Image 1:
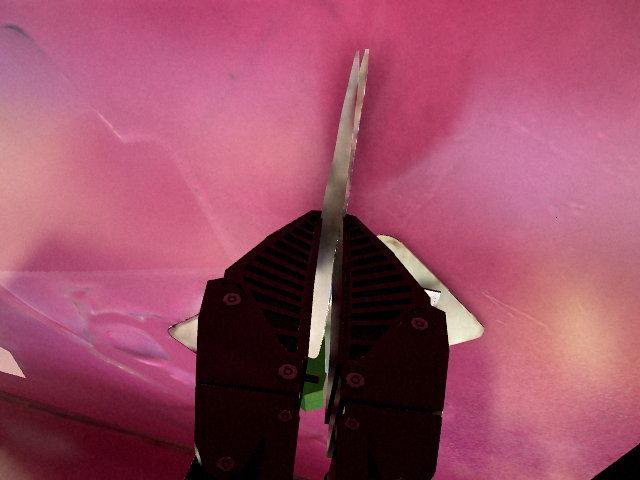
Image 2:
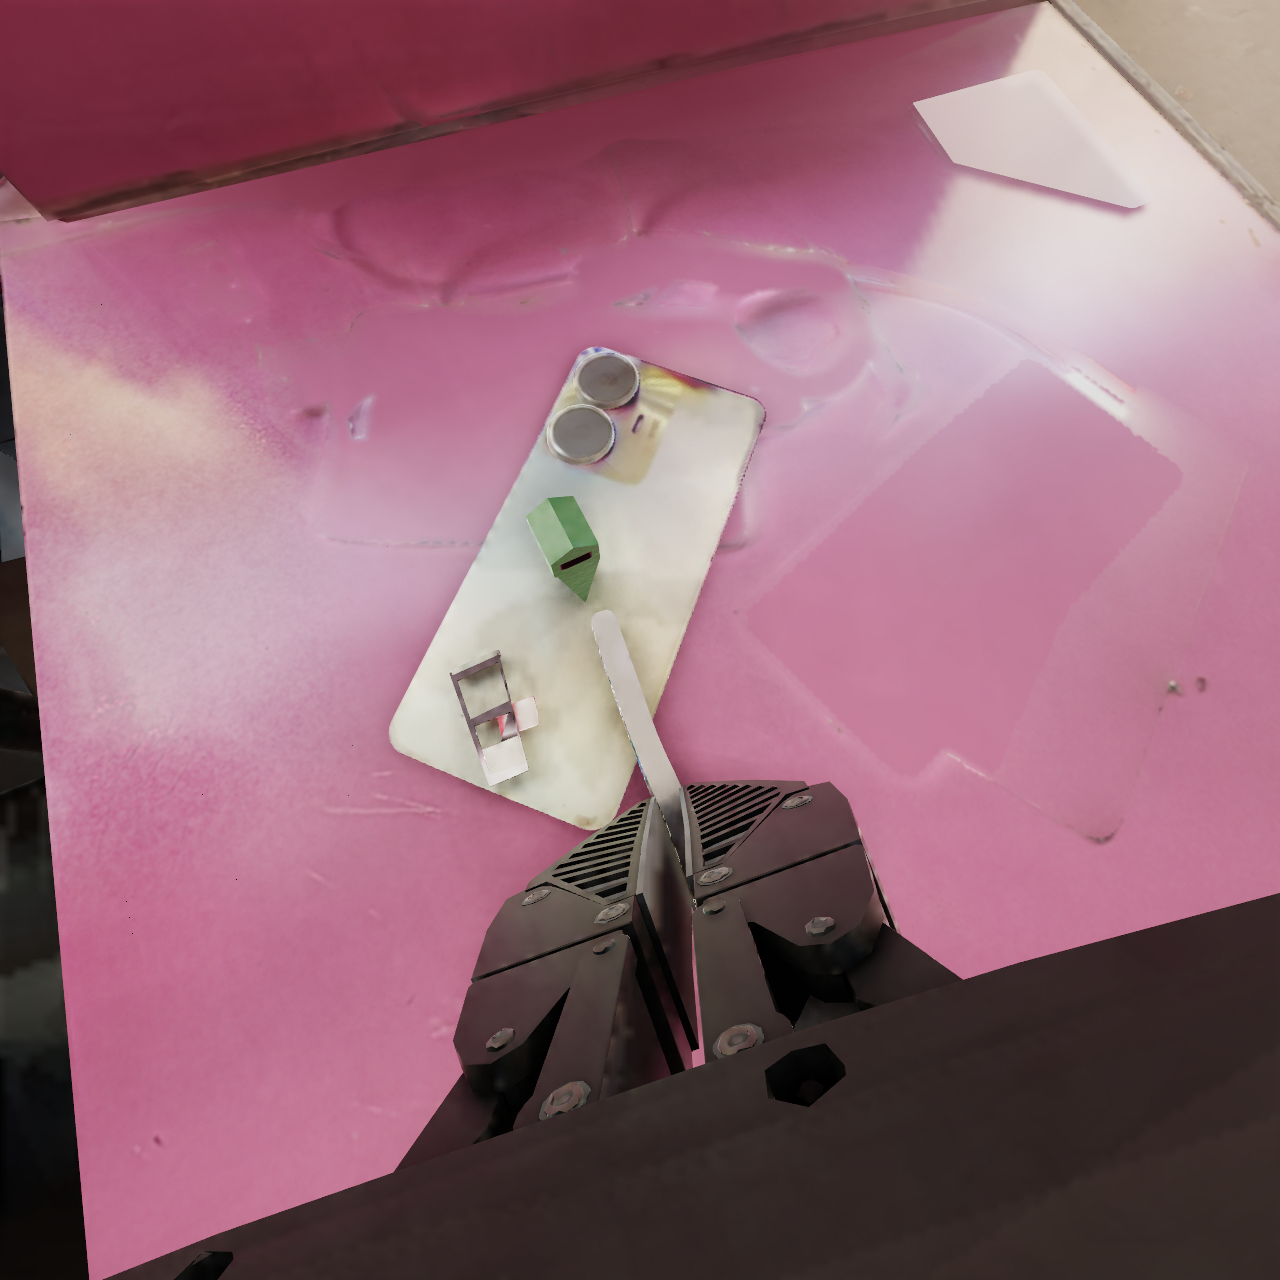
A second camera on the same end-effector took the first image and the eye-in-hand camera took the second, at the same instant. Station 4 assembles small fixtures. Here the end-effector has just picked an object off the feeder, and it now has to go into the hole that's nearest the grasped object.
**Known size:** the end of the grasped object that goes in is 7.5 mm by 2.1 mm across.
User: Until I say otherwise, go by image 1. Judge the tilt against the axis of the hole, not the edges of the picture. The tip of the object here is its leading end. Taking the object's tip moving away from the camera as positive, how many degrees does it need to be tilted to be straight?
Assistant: 4°
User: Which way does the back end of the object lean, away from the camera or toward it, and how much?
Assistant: Away from the camera, 4 degrees.
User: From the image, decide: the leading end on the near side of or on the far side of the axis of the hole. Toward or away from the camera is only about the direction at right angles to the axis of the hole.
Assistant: Far side
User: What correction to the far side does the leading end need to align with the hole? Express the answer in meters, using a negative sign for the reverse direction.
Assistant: -0.0022
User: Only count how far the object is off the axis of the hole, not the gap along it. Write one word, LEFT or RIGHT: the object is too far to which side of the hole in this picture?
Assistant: RIGHT
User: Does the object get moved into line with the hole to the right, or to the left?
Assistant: left
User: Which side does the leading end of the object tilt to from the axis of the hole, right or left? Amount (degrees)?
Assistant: 8° left
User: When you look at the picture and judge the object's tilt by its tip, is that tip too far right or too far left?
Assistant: The tip is too far left.
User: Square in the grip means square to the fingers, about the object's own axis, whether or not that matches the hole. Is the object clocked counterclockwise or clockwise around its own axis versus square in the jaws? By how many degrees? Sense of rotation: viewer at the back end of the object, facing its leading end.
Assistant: 14° clockwise
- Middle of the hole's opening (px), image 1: [309, 378]
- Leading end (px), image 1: [309, 355]
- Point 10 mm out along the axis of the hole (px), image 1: [308, 367]
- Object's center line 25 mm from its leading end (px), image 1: [316, 318]
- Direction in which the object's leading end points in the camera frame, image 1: [-0.12, 0.73, 0.68]
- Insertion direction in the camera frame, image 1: [0.02, 0.68, 0.74]
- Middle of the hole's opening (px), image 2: [576, 561]
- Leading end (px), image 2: [600, 612]
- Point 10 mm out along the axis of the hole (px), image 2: [591, 590]
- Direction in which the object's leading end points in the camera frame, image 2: [-0.34, -0.92, 0.18]
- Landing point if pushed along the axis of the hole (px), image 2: [576, 565]
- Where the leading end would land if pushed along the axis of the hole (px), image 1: [310, 373]
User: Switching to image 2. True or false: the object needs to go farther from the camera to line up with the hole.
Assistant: False
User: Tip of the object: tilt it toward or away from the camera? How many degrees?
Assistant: Away, 5°
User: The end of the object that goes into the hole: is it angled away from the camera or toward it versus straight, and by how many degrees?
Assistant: Toward the camera, 5°
